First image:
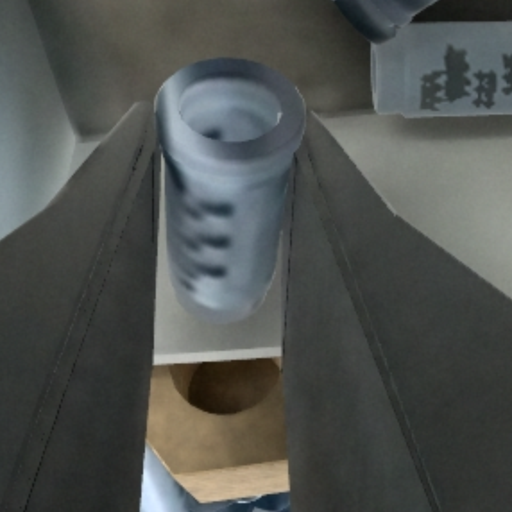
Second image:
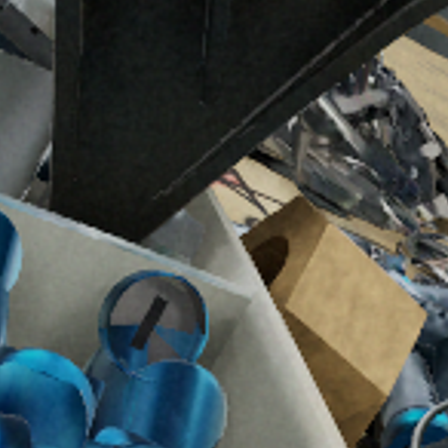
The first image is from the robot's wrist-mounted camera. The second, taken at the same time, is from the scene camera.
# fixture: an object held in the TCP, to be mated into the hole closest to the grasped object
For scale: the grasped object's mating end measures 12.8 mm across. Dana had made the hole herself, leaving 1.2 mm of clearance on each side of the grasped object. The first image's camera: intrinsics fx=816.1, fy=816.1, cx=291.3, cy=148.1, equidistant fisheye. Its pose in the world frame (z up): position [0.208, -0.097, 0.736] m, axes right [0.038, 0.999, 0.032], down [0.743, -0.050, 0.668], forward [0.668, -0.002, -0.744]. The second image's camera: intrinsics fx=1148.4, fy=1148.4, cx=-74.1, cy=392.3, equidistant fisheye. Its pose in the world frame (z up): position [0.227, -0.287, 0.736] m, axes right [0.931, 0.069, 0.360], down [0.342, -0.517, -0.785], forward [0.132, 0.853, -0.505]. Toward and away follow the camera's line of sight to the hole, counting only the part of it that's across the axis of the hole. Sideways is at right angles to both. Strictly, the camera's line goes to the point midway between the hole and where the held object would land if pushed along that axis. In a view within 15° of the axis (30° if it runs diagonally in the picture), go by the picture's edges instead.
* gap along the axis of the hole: 11.3 mm
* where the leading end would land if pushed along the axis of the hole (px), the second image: (234, 291)
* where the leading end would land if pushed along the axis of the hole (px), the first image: (229, 317)
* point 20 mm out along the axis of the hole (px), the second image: (175, 201)
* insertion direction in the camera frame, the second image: [0.80, 0.54, 0.27]

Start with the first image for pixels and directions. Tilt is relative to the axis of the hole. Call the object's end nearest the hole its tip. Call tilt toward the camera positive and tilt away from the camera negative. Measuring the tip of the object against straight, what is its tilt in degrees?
+9.5°

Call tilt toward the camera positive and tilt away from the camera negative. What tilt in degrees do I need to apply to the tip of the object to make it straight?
-9.5°
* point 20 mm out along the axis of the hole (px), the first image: (206, 304)

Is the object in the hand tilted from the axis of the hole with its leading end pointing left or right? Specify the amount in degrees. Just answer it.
10.6° left

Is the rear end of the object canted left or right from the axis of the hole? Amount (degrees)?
10.6° right
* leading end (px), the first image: (220, 285)
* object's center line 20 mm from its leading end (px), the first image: (226, 175)

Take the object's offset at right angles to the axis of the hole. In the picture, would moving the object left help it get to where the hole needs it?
Yes

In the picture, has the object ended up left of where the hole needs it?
No
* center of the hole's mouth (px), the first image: (225, 359)
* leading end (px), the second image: (188, 254)

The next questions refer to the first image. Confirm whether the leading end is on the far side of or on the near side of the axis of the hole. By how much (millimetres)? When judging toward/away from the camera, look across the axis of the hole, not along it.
5.4 mm to the far side

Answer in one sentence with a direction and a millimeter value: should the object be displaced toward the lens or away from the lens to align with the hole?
It should be displaced 5.4 mm toward the lens.
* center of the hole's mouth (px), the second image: (258, 270)
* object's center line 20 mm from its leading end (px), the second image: (87, 198)
